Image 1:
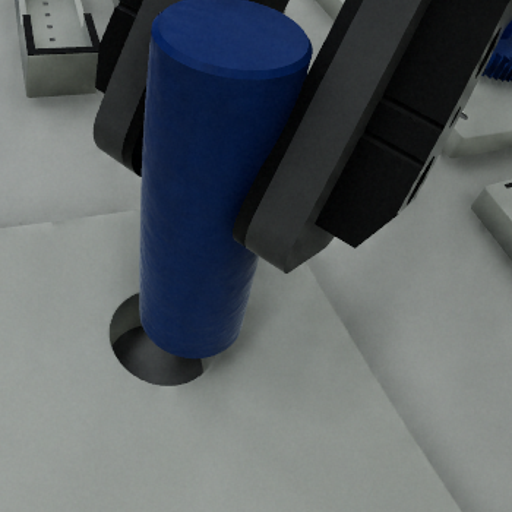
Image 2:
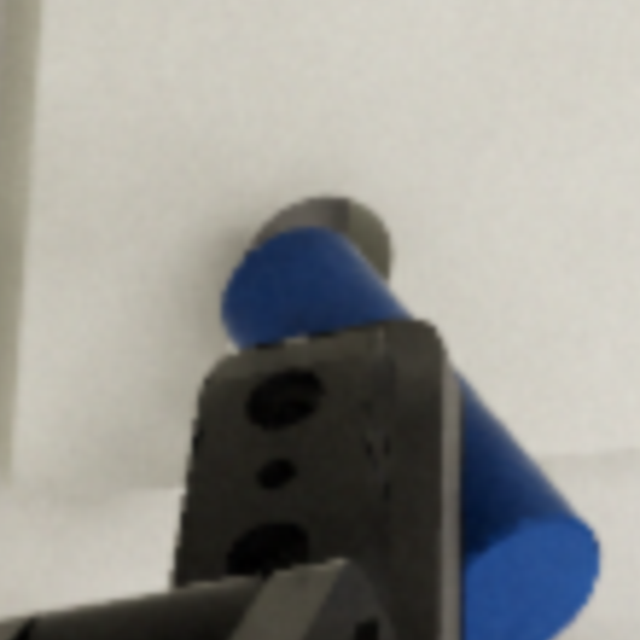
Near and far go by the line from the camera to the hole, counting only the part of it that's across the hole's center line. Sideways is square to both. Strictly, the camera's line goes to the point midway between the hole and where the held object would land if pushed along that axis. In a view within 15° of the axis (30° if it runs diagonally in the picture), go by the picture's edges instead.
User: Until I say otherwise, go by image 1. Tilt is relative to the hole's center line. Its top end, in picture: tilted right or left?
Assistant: left
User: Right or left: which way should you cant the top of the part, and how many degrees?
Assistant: Right, 6 degrees
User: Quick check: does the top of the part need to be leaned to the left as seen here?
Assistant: No.
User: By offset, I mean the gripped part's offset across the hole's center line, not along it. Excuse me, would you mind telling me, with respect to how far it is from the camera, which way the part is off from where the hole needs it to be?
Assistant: Too far from the camera
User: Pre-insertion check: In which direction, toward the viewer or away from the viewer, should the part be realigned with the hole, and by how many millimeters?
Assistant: Toward the viewer, 2.8 mm
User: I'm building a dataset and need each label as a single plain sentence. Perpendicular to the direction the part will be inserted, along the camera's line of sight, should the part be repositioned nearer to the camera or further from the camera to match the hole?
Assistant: It should be repositioned nearer to the camera.
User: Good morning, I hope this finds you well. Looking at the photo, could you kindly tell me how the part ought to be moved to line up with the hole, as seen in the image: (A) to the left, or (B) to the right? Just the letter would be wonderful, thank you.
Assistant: A
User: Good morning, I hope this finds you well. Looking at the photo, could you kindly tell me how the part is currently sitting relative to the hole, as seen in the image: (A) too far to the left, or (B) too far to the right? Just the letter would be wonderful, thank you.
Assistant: B
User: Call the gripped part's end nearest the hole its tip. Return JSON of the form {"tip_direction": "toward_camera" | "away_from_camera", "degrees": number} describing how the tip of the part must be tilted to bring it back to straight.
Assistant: {"tip_direction": "away_from_camera", "degrees": 2}
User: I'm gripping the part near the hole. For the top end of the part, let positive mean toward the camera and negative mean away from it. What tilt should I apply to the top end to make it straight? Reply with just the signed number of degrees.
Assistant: 2
